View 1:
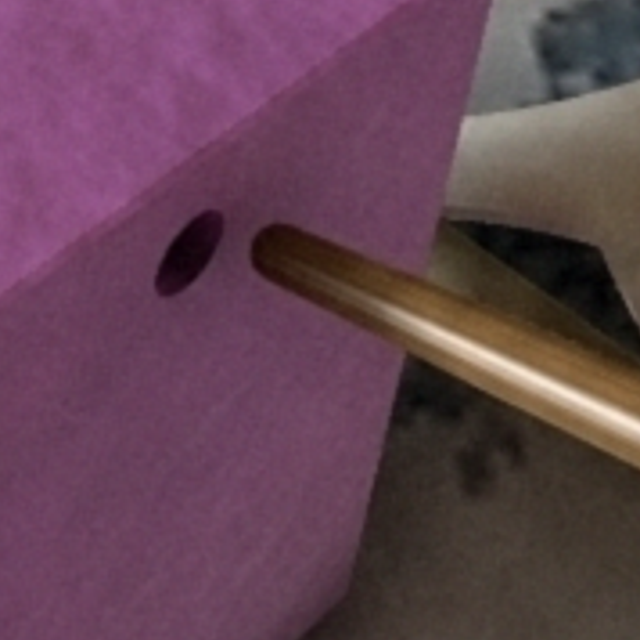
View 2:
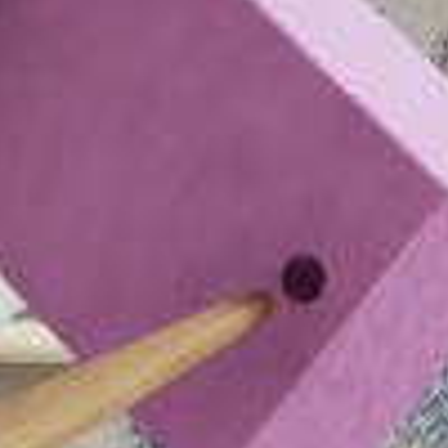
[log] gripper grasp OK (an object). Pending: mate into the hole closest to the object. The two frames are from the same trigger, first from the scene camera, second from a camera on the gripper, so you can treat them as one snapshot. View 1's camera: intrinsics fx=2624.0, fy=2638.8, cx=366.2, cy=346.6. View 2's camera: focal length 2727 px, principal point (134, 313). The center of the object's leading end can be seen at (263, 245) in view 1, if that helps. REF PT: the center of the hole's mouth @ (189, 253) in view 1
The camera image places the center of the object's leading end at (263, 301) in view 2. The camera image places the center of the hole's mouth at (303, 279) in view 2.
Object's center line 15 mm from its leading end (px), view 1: (496, 351)
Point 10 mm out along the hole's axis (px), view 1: (345, 365)
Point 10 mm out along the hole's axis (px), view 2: (253, 277)
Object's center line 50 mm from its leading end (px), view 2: (101, 389)
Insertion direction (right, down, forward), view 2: [0.54, 0.01, 0.84]
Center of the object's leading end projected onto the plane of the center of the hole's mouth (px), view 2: (270, 302)
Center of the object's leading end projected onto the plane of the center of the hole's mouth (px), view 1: (242, 230)
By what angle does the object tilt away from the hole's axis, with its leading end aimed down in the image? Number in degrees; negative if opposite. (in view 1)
8
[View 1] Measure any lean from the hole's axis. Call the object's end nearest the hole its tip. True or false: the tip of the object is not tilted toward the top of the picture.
True
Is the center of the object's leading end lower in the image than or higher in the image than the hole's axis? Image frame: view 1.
Higher
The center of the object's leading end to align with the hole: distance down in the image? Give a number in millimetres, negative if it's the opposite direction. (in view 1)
2.5
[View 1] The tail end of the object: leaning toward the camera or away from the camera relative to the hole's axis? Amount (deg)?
Toward, 14°
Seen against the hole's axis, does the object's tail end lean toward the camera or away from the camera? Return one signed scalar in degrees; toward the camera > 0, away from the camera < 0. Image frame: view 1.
14
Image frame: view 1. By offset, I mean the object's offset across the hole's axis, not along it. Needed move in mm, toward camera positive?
3.7 mm
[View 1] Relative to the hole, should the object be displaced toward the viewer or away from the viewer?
Toward the viewer
